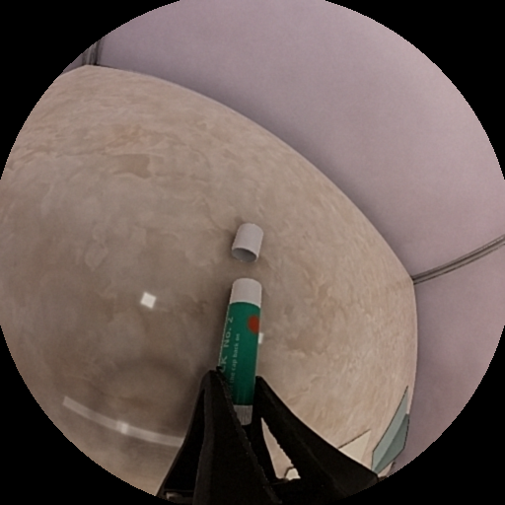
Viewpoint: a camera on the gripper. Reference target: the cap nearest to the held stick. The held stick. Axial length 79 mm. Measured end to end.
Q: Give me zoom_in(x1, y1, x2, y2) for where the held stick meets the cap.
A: zoom_in(150, 180, 360, 390)
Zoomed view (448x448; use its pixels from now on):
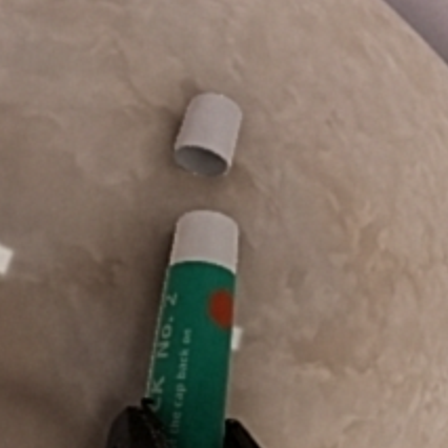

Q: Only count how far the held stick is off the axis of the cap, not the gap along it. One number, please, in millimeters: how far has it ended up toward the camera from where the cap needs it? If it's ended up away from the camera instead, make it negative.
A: +4 mm

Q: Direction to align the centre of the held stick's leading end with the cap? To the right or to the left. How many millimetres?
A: Left, 7 mm

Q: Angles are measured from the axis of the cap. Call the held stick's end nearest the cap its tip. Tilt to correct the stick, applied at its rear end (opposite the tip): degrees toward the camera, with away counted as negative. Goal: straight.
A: -12.6°

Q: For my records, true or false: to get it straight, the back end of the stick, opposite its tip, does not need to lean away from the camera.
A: False

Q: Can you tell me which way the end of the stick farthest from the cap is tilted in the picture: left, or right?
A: Right

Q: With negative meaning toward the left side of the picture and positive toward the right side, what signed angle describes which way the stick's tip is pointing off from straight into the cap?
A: -5.8°

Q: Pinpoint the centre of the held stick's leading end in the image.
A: (207, 227)

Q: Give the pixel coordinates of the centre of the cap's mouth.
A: (200, 162)

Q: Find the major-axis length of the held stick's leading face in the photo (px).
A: 61 px

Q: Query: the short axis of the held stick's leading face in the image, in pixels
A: 32 px

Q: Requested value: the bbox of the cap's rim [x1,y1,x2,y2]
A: [173, 146, 227, 176]

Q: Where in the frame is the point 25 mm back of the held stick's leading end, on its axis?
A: (197, 307)

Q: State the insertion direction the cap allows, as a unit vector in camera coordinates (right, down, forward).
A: [0.22, -0.84, 0.50]

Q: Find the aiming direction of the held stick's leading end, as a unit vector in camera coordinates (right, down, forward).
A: [0.09, -0.73, 0.67]

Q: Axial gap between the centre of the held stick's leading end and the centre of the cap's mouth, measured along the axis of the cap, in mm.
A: 22 mm

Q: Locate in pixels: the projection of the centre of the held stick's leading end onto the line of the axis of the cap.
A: (182, 224)

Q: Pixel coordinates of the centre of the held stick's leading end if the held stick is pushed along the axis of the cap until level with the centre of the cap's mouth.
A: (224, 162)

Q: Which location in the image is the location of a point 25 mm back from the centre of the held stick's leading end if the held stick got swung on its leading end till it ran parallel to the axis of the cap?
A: (186, 309)
